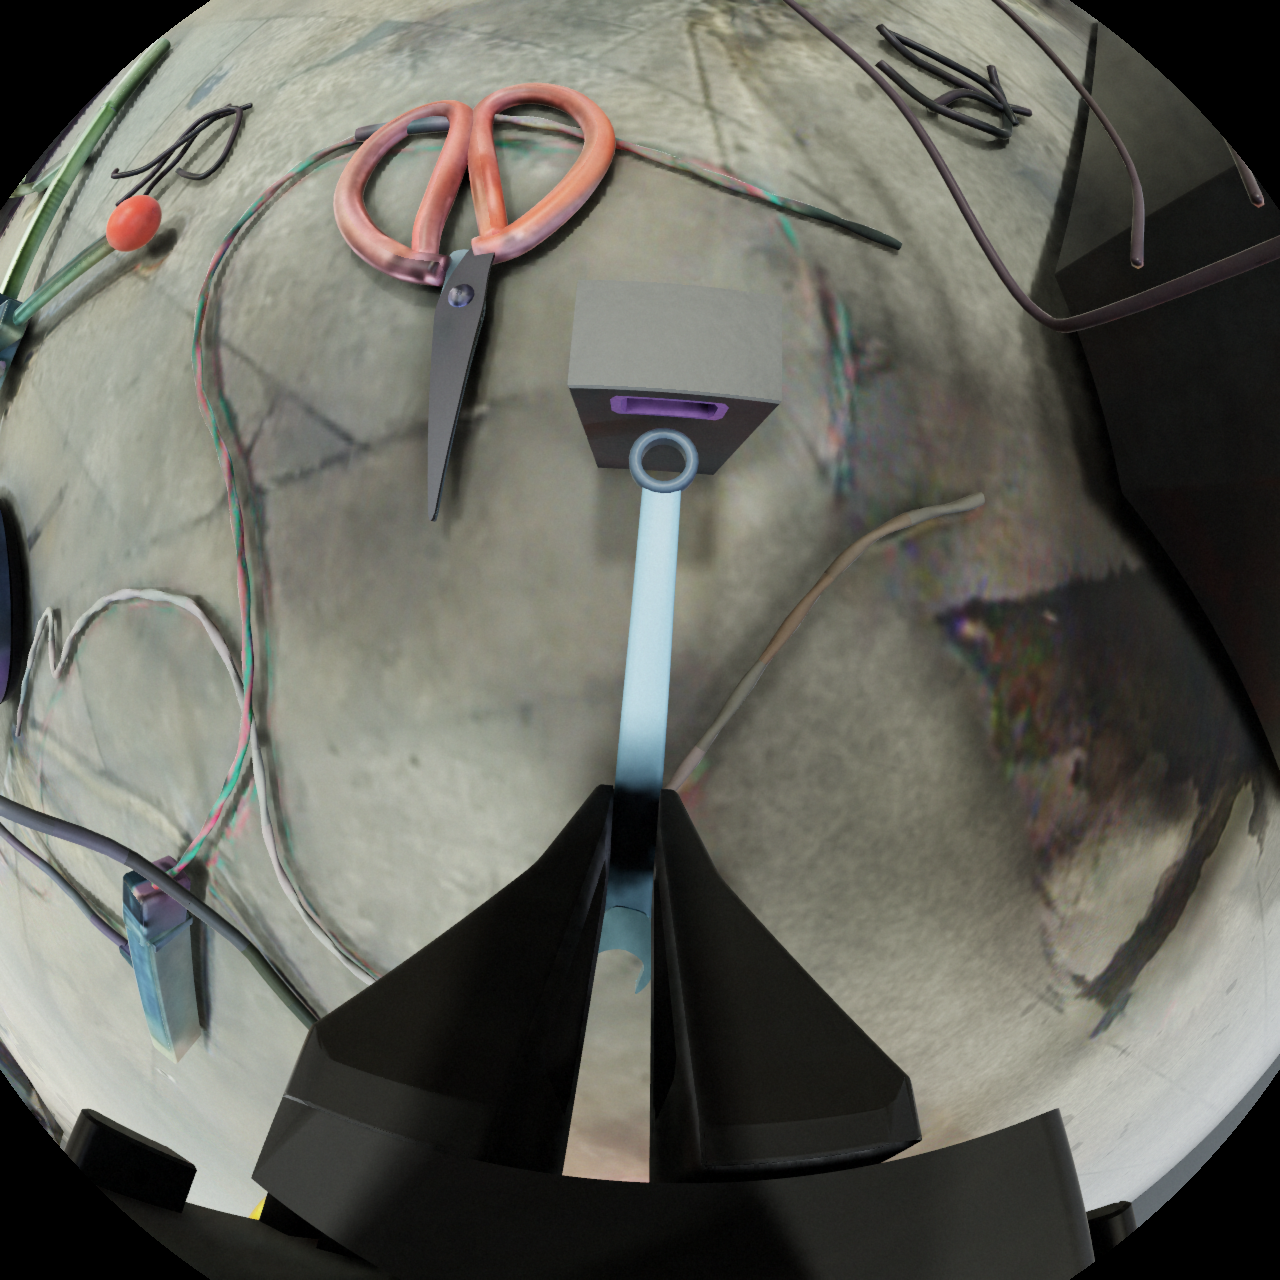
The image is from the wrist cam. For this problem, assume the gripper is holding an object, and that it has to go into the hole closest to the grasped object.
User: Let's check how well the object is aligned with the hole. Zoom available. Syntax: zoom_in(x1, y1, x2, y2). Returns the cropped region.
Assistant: zoom_in(440, 300, 830, 690)
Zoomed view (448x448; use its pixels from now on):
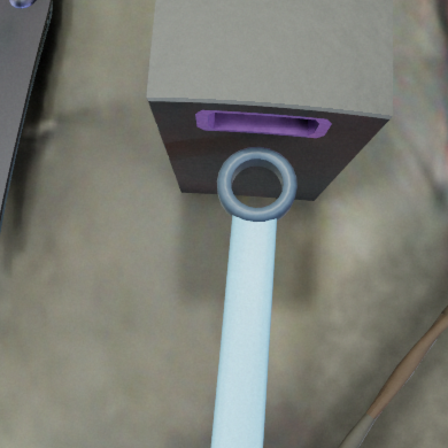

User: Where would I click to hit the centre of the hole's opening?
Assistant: [262, 124]

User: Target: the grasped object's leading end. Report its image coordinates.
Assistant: [259, 149]

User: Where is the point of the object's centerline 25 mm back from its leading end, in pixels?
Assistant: [249, 287]

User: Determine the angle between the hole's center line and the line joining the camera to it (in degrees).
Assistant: 73 degrees

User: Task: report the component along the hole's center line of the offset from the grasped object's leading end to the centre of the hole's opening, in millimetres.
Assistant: 3.2 mm

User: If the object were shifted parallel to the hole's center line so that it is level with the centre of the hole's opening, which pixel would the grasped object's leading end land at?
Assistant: [260, 132]

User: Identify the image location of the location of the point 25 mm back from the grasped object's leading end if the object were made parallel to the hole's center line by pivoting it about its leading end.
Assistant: [251, 289]

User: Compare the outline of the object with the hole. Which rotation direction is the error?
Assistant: Counterclockwise

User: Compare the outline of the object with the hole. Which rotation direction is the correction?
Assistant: Clockwise

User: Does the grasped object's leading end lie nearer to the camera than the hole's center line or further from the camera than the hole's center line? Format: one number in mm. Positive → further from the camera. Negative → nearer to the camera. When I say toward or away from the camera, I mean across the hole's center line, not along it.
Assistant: +5.5

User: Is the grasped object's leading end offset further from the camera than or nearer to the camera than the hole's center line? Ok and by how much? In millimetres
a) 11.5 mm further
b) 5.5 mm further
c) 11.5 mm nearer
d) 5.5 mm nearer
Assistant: b

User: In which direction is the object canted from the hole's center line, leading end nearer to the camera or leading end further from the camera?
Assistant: Further

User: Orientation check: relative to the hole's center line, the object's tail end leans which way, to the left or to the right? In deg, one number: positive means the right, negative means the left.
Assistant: -1

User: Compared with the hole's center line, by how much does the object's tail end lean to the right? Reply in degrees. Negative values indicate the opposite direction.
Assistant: -1
